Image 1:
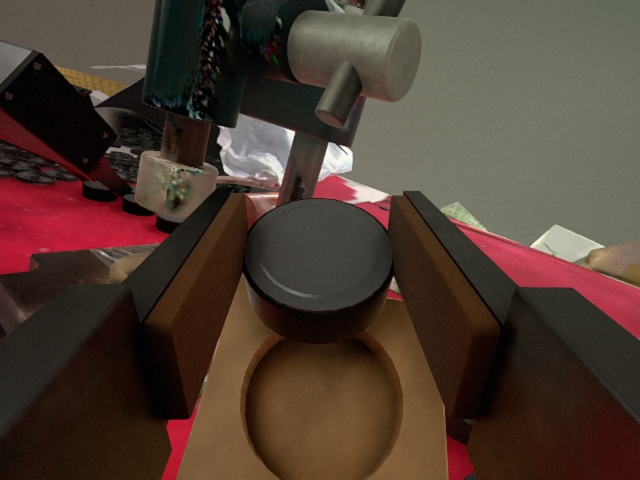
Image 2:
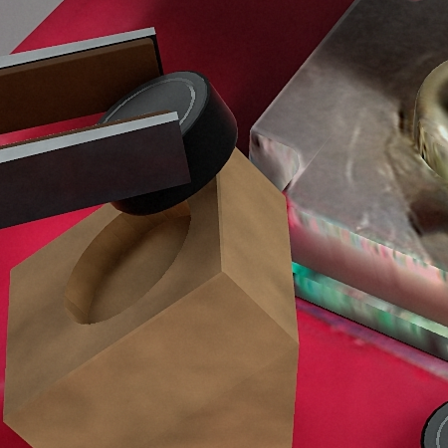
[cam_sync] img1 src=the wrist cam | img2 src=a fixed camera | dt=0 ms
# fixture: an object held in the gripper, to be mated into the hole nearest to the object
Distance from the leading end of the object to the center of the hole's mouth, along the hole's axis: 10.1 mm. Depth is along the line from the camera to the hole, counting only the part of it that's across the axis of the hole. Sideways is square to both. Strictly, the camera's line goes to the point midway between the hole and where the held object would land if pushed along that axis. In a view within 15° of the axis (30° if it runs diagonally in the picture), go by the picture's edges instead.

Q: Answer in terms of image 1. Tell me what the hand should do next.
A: Swing the object's back end 8 deg toward the viewer, pivoting on its leading end. Shift the object 3.9 mm to the right and 23.6 mm toward the viewer. Then guide it straight in.
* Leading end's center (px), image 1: (317, 283)
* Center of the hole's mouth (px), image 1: (322, 393)
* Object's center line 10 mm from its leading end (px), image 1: (318, 258)
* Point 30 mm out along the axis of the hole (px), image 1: (329, 356)
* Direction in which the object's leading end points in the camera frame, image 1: [-0.02, 0.68, 0.74]
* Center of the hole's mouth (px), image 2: (126, 257)
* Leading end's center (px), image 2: (176, 165)
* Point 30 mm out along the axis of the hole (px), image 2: (41, 177)
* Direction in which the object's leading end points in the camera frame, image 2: [0.52, 0.70, 0.49]
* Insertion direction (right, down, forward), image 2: [0.63, 0.61, 0.47]
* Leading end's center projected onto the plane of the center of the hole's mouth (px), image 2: (204, 192)
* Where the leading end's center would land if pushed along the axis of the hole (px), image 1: (316, 300)
